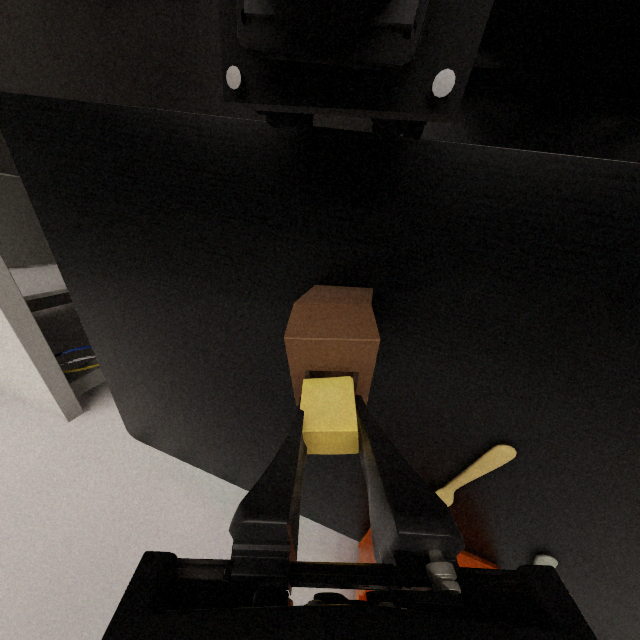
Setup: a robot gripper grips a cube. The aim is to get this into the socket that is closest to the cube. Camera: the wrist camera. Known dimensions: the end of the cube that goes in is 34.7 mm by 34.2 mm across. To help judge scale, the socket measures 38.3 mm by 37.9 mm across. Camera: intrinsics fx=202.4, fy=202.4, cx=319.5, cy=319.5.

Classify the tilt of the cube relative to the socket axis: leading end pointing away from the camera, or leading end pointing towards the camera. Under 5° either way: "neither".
neither
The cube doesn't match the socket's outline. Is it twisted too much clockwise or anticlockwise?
anticlockwise
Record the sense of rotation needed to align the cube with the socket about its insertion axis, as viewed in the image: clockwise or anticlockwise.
clockwise
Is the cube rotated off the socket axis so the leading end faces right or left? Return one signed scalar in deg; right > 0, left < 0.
-1.9
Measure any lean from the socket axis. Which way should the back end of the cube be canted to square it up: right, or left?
It should be canted left.
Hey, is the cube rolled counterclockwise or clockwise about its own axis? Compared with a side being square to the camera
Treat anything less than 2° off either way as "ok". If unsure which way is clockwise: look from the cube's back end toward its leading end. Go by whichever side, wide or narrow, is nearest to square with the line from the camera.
counterclockwise
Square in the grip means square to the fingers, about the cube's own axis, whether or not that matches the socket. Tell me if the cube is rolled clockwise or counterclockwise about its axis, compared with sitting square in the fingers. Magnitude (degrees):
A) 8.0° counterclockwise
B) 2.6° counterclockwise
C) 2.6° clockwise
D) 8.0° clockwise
A
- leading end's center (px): (330, 391)
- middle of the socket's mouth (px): (331, 387)
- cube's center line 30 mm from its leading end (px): (330, 434)
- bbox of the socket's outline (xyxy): [304, 370, 359, 401]
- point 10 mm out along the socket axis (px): (330, 399)
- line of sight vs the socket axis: 55.8°
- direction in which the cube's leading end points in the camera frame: [0.03, -0.62, 0.79]
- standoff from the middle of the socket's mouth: 4 mm
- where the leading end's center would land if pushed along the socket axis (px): (330, 385)
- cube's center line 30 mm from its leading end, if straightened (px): (329, 434)
